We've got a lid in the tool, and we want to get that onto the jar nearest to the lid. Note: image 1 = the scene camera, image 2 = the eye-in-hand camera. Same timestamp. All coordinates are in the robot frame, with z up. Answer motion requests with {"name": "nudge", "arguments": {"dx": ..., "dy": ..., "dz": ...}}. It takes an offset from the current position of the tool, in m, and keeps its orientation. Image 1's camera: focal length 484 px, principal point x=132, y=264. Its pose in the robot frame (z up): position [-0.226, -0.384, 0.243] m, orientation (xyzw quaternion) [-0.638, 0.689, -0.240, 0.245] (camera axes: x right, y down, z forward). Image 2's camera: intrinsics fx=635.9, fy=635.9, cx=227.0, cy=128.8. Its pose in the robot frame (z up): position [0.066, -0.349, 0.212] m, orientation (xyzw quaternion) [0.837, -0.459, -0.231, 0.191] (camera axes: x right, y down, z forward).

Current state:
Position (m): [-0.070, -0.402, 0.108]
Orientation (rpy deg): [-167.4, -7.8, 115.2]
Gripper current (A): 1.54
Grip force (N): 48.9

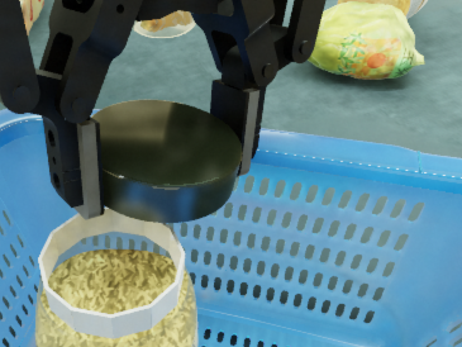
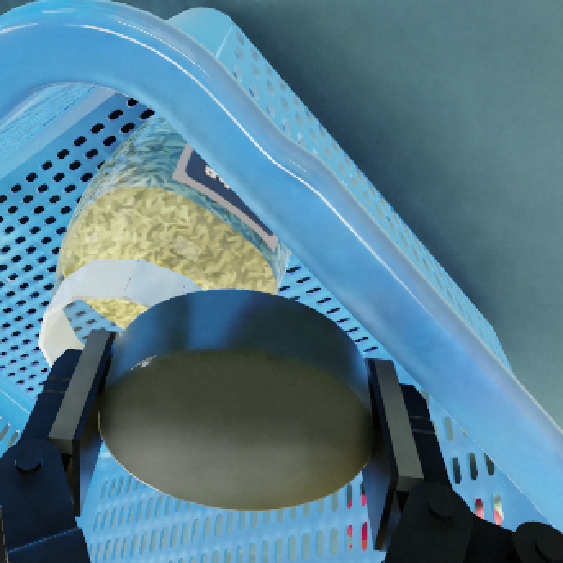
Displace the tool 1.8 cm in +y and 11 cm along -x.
{"name": "nudge", "arguments": {"dx": -0.110, "dy": 0.018, "dz": 0.000}}
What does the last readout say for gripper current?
1.54 A
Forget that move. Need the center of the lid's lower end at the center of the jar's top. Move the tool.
{"name": "nudge", "arguments": {"dx": -0.034, "dy": 0.021, "dz": -0.011}}
